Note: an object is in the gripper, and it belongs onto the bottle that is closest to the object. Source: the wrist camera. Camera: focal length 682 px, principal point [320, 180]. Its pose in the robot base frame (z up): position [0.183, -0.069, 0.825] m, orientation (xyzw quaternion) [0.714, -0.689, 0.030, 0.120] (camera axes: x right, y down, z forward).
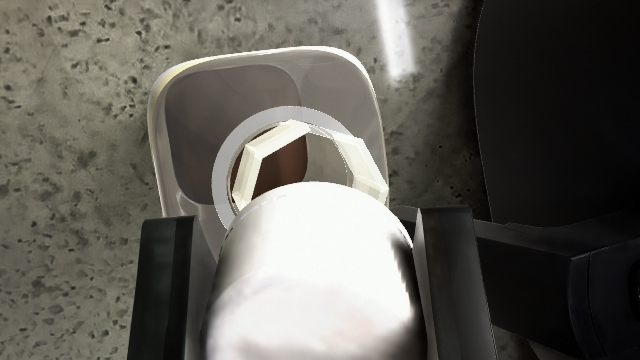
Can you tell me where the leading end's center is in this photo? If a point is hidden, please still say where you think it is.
[318, 266]
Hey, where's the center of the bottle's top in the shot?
[316, 199]
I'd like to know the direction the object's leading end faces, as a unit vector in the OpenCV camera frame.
[0.02, -0.44, 0.90]
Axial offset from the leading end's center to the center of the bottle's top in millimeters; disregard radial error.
Unclear from nearly end-on: probably 4 to 17 mm. A look from the side would help.
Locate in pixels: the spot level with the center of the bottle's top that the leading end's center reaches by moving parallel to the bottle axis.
[306, 252]
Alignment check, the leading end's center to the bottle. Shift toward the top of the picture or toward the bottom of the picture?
up
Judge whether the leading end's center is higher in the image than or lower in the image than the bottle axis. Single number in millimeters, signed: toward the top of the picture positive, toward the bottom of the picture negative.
-9.2
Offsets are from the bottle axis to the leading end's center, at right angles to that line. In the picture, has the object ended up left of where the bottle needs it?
Yes
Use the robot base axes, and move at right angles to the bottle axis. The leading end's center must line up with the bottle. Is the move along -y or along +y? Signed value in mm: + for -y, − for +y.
1.3
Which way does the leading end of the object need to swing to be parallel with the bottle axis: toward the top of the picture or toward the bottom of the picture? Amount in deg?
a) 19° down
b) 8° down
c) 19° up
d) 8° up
a
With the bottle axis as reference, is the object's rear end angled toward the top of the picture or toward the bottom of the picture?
down
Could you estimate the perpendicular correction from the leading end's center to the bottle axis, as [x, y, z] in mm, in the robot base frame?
[9.3, -1.3, 0.0]
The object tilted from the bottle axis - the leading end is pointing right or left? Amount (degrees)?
right, 13°
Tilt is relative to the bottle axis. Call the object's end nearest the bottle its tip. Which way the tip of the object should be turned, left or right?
It should be turned to the left.
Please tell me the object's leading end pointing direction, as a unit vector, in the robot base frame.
[0.33, -0.21, -0.92]
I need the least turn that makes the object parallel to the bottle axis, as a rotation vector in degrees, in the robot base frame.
[12, 19, 0]
